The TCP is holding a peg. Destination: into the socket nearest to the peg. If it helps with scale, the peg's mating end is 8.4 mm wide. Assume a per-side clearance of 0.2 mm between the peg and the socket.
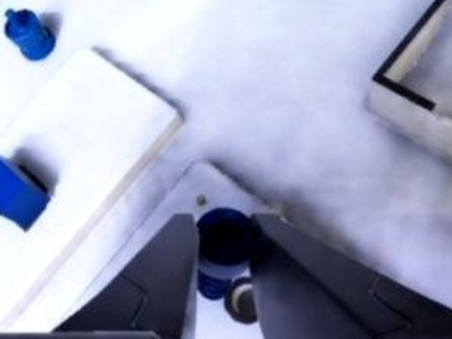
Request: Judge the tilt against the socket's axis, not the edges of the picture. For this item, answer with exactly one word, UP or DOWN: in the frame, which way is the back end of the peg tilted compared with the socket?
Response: UP
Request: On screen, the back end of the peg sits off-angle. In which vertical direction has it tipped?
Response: Up
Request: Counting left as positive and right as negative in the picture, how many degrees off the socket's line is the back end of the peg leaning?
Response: -17°
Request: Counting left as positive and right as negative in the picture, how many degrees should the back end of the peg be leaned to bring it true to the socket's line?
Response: 17°
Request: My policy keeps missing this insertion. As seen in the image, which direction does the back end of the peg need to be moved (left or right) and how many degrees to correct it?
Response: Left, 17 degrees
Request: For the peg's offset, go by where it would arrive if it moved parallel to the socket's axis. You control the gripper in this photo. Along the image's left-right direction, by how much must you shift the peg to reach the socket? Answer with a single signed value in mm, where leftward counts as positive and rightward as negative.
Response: -6 mm
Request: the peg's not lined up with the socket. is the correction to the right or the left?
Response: to the right
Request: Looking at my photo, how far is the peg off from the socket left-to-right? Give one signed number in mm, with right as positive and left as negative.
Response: -6 mm
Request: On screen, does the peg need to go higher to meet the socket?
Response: No
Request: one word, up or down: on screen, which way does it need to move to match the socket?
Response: down
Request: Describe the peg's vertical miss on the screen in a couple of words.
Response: Too far up
